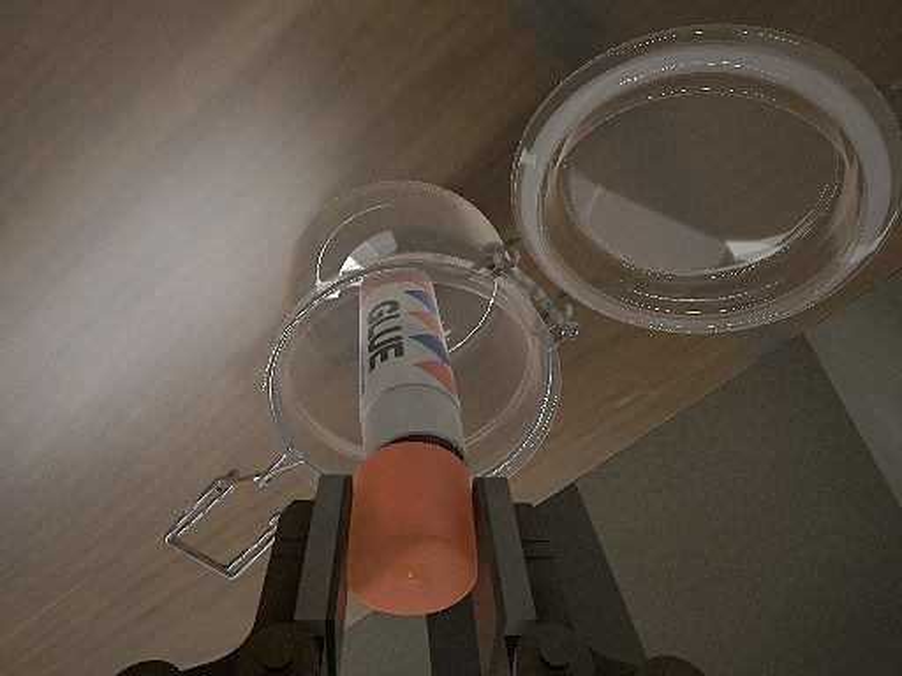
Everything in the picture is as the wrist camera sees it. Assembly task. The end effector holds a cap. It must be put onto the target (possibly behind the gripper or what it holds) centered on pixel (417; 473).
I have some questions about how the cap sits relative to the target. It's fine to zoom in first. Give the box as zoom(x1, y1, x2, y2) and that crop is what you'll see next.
zoom(270, 370, 510, 610)
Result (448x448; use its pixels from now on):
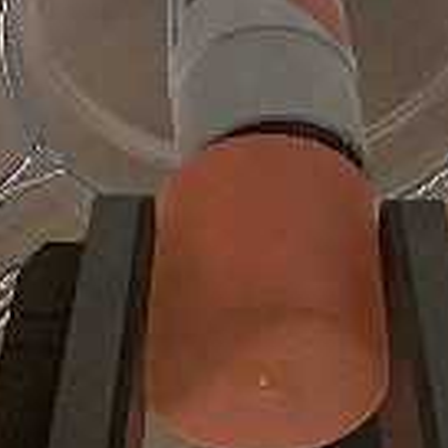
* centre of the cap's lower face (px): (265, 215)
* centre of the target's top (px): (276, 193)
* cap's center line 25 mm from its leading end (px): (266, 388)
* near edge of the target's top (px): (267, 114)
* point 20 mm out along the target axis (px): (289, 311)
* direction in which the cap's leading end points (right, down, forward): [-0.05, -0.56, 0.83]
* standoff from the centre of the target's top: 3.9 mm
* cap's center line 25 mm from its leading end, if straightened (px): (282, 375)
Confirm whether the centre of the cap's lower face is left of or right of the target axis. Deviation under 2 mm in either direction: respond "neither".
neither
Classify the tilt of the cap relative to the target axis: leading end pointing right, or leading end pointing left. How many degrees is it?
right, 4°
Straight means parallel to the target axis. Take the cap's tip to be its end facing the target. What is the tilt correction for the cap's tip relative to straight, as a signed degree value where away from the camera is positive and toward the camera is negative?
+4°
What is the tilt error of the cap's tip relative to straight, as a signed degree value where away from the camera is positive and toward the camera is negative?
-4°
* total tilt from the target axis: 6°
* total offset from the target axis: 1.6 mm
